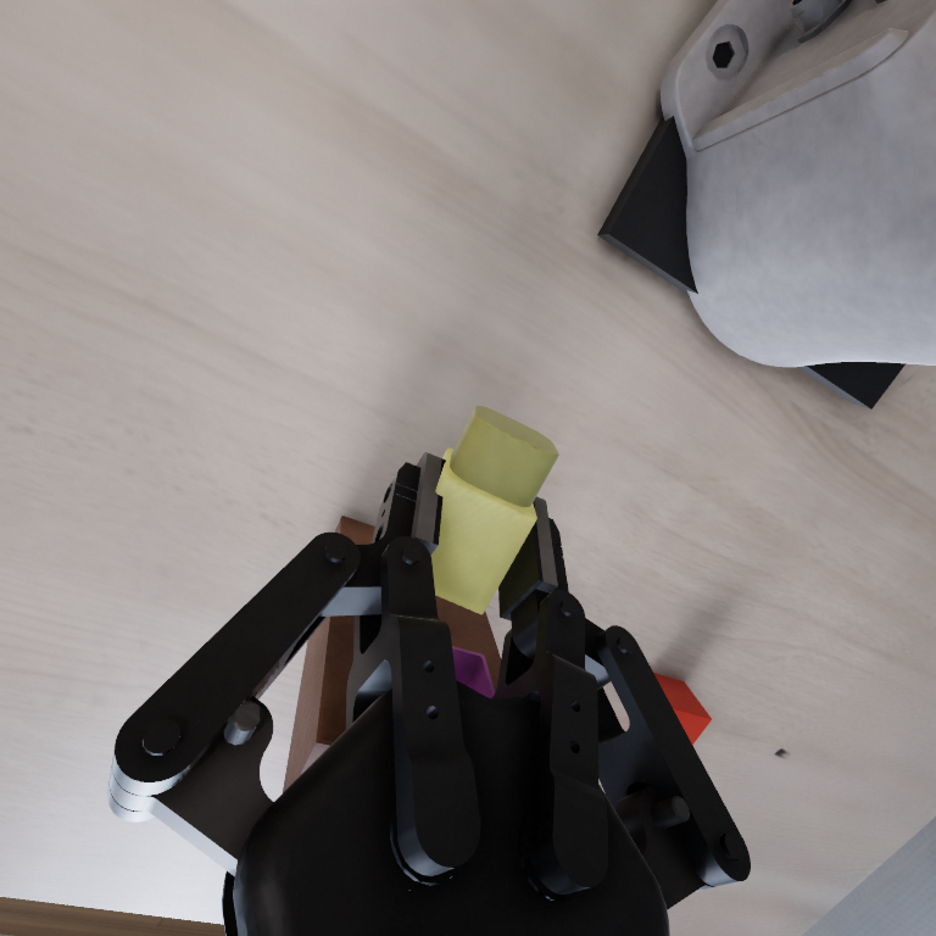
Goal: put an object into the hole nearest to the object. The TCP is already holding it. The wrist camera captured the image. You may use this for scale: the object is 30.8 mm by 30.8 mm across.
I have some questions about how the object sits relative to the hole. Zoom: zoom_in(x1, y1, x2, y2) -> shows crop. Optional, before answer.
zoom_in(140, 310, 660, 830)
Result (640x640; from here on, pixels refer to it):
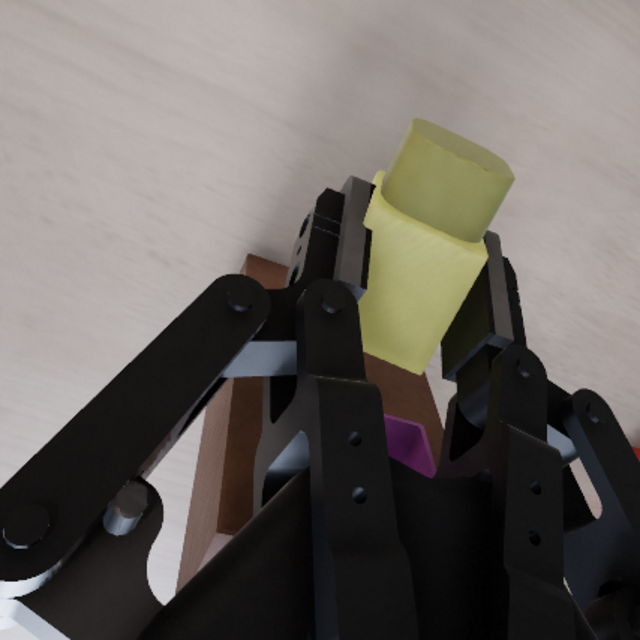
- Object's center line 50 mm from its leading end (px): (453,164)
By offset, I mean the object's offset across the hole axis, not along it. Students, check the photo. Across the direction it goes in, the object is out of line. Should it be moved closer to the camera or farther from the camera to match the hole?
Closer
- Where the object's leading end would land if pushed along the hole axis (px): (324,411)
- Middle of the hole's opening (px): (381,452)
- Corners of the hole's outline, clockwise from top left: (325,400), (420,426), (443,510), (333,485)
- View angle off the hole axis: 55°
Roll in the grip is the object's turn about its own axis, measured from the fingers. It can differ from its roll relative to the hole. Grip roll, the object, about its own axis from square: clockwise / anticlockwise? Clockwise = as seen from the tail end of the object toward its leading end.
Clockwise
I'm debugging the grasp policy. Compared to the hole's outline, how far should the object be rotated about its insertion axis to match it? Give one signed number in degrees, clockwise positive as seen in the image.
-11°
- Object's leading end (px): (370,323)
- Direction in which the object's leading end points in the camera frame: [-0.44, 0.86, 0.27]
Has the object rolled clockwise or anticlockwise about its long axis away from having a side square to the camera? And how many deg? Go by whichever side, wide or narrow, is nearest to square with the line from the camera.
Anticlockwise, 10°
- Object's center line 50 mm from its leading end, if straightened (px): (453,163)
